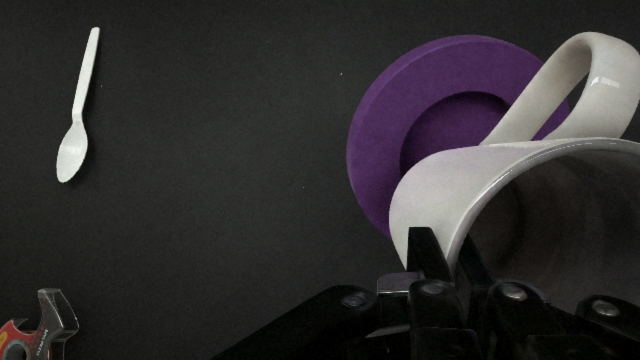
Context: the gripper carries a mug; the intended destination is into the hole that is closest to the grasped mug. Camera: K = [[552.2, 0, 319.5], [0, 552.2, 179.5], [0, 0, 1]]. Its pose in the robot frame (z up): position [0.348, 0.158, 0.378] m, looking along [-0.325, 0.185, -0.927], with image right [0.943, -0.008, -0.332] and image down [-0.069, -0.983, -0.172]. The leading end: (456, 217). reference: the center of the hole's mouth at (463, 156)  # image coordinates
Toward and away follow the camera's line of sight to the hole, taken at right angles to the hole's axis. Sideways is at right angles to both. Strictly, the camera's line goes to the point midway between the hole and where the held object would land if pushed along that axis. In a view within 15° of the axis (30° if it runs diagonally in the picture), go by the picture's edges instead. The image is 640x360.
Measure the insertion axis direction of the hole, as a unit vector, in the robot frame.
[-0.41, 0.56, -0.72]
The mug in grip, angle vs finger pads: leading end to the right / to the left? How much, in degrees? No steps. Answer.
4° left
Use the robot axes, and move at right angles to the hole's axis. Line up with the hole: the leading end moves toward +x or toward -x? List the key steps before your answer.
Move to the right ≈ 24.2 mm, along [0.78, 0.62, 0.04]
Move away from the viewer ≈ -6.7 mm, along [0.47, -0.55, -0.69]
x: 24.2 × 0.78 + -6.7 × 0.47 = 15.7 mm
So: +x
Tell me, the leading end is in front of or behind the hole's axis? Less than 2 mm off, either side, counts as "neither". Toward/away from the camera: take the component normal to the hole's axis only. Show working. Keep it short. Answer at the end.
Leading end at (456, 217), hole at (463, 156)
Gap along the axis ≈ 28.3 mm
Pushed straight in, it lands at (437, 193)
Its miss has a component of 10.6 px away from the viewer
Scale that way ≈ 1.58 px/mm
Offset = 10.6 / 1.58 = 6.7 mm
So: Behind
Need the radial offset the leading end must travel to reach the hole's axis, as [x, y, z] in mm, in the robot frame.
[15.7, 18.7, 5.6]
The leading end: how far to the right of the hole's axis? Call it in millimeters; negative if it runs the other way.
-24.2
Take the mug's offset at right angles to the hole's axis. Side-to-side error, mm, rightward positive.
-24.2 mm
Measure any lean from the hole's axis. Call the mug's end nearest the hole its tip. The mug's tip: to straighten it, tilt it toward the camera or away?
Toward, by 17°.
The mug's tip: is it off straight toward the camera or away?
Away, by 17°.
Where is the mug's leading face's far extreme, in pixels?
(503, 262)
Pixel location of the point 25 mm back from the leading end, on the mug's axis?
(472, 225)
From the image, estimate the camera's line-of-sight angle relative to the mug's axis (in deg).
19
